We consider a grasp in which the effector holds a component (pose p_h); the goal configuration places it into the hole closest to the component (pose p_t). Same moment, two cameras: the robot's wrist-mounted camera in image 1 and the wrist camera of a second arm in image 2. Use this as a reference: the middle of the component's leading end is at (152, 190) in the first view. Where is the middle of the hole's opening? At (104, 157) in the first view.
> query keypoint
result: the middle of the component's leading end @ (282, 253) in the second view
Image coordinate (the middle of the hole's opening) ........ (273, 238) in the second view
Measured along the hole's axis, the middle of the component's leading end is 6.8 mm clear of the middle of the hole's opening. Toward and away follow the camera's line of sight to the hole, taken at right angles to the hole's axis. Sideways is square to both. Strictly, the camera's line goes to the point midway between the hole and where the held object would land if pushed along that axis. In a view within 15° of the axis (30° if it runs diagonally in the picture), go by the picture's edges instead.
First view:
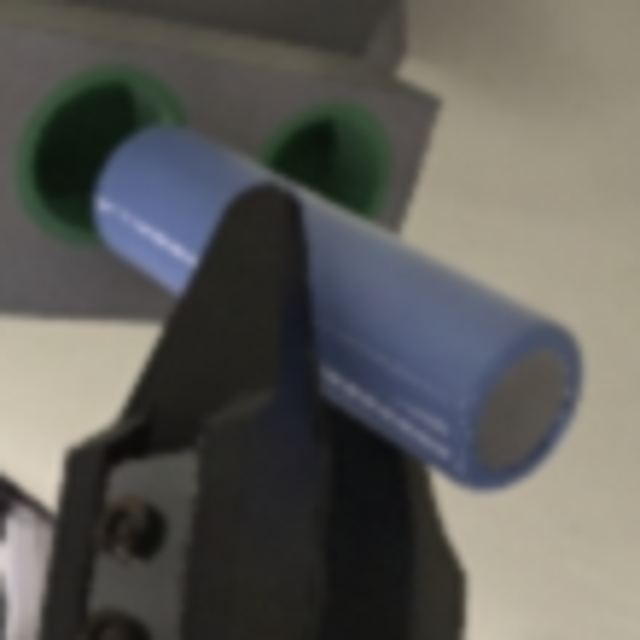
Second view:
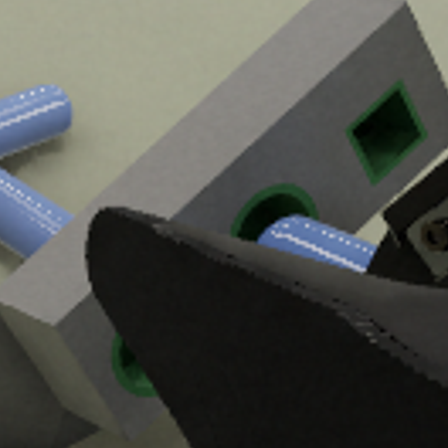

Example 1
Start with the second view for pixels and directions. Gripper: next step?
Swing the component's rear end 6° up in the image, pivoting on its leading end. Move the component 3 mm up in the image and 4 mm farther from the camera. Then guide it straight in.
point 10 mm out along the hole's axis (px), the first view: (137, 184)
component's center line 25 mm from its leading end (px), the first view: (268, 260)
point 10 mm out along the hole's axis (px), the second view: (311, 249)
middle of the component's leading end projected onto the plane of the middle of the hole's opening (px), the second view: (256, 245)
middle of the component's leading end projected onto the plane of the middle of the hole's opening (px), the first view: (129, 172)
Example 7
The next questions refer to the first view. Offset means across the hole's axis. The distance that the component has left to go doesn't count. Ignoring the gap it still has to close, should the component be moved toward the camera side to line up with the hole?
Yes
